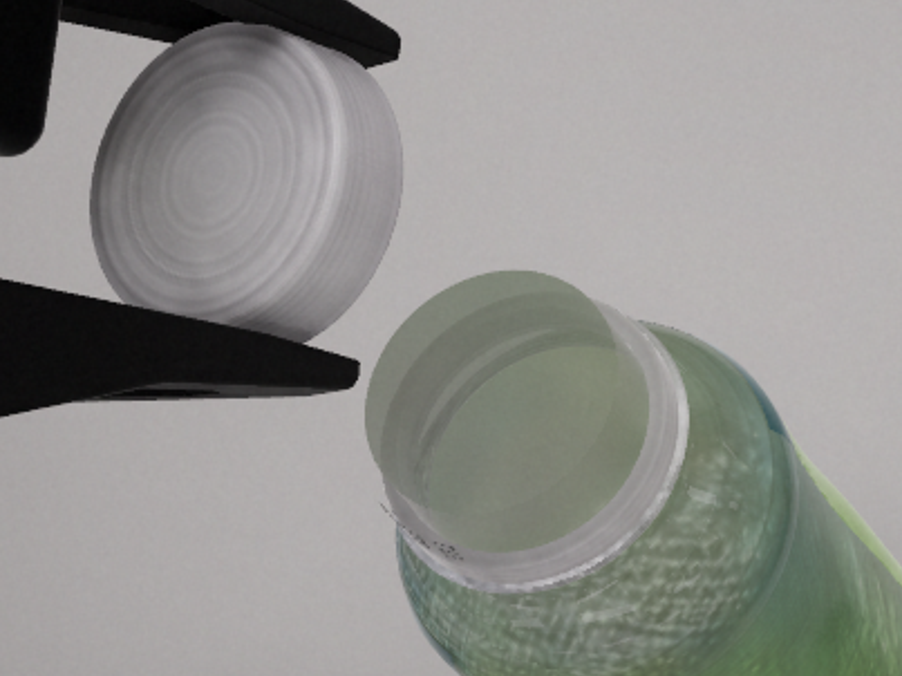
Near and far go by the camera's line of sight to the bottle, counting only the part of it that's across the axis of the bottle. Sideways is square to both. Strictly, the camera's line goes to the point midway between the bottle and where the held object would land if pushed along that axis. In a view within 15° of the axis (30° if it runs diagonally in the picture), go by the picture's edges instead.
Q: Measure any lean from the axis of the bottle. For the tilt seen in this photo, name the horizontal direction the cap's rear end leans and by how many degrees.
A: Left, 18°

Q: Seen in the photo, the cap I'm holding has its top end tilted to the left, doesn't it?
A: Yes

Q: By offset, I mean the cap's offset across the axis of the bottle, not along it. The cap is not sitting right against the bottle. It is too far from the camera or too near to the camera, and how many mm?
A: Too far from the camera, by 23.2 mm.

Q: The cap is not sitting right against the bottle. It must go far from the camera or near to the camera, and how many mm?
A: Near to the camera, by 23.2 mm.

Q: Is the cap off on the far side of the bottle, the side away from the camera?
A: Yes

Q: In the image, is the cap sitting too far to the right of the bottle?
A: No
